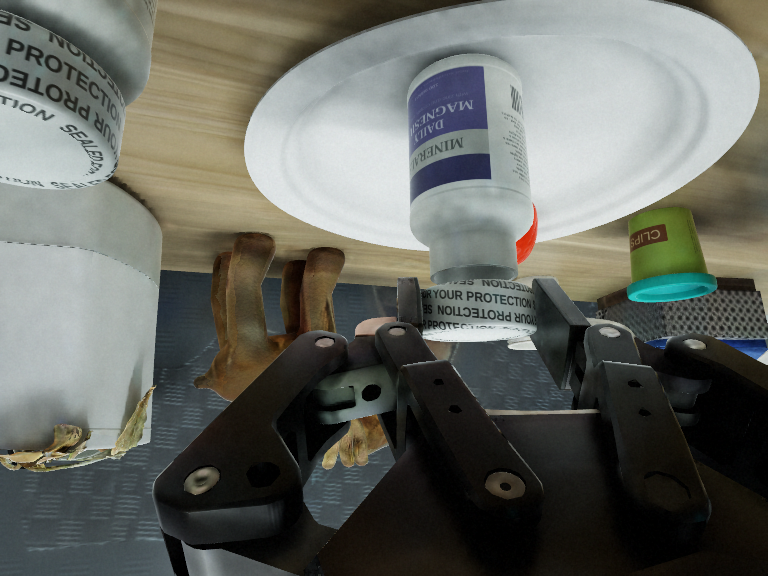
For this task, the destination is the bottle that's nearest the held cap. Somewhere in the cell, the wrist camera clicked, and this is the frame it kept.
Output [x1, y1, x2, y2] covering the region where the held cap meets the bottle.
[390, 200, 570, 380]
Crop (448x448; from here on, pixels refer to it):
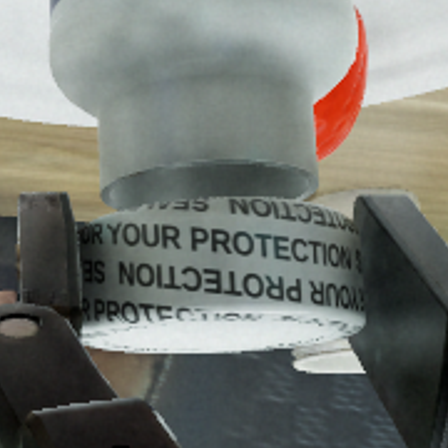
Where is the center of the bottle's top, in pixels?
[208, 193]
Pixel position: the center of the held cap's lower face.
[209, 228]
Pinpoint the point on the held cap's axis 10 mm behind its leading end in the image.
[213, 299]
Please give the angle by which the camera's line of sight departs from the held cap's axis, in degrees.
78°
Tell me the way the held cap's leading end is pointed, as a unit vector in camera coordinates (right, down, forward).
[-0.01, -0.97, 0.23]
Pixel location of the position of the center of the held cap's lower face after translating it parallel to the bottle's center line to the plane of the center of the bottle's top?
[206, 175]
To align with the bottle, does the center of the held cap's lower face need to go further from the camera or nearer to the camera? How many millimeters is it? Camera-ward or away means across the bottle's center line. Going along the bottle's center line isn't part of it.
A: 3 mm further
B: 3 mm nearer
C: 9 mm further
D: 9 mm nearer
C
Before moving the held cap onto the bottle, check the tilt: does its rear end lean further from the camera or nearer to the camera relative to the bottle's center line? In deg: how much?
Further, 2°
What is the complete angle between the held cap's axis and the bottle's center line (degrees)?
2°
